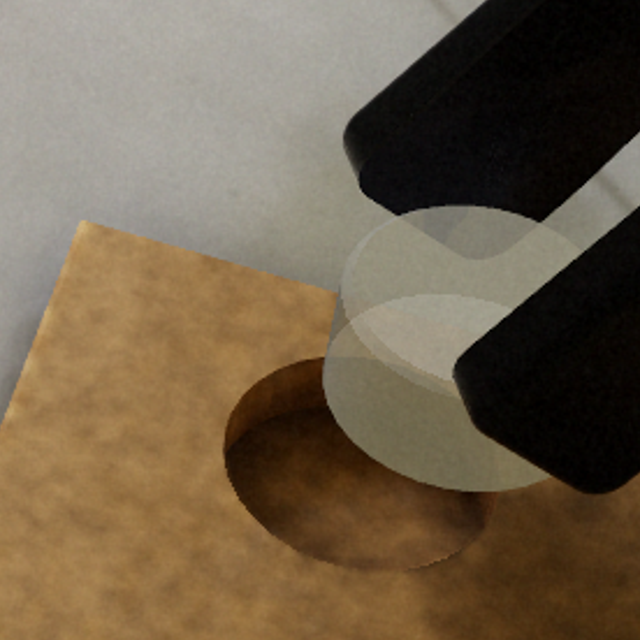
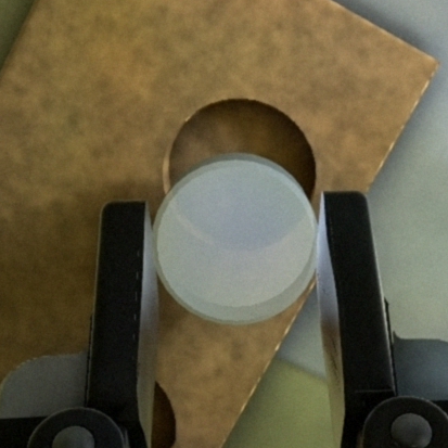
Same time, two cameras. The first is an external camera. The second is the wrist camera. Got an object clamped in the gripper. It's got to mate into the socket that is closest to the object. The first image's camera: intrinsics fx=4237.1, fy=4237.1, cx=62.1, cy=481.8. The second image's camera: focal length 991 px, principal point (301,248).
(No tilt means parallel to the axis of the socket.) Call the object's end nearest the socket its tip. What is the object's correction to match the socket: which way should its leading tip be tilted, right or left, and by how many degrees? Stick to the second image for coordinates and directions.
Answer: Right, 3.6 degrees

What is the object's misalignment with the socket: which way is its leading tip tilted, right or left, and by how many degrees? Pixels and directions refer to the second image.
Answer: Left, 3.6 degrees

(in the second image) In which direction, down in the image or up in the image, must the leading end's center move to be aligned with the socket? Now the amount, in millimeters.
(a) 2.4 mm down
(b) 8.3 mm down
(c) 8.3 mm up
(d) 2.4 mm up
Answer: c

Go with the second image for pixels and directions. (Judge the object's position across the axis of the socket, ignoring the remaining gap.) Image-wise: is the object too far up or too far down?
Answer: Too far down
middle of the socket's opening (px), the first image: (361,461)
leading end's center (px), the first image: (459,390)
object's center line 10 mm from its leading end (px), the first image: (477,317)
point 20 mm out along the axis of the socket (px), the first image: (398,326)
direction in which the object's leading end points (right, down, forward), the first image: [-0.10, 0.68, 0.72]
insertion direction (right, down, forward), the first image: [-0.12, 0.64, 0.76]
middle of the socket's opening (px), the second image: (239,176)
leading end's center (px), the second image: (236,230)
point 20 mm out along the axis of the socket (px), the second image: (231,191)
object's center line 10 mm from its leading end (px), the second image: (236,241)
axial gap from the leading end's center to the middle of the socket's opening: 9.5 mm
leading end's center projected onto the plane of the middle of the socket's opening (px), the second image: (239,221)
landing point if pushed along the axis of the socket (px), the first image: (441,453)

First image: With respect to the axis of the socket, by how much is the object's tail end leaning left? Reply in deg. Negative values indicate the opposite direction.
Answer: 2.0
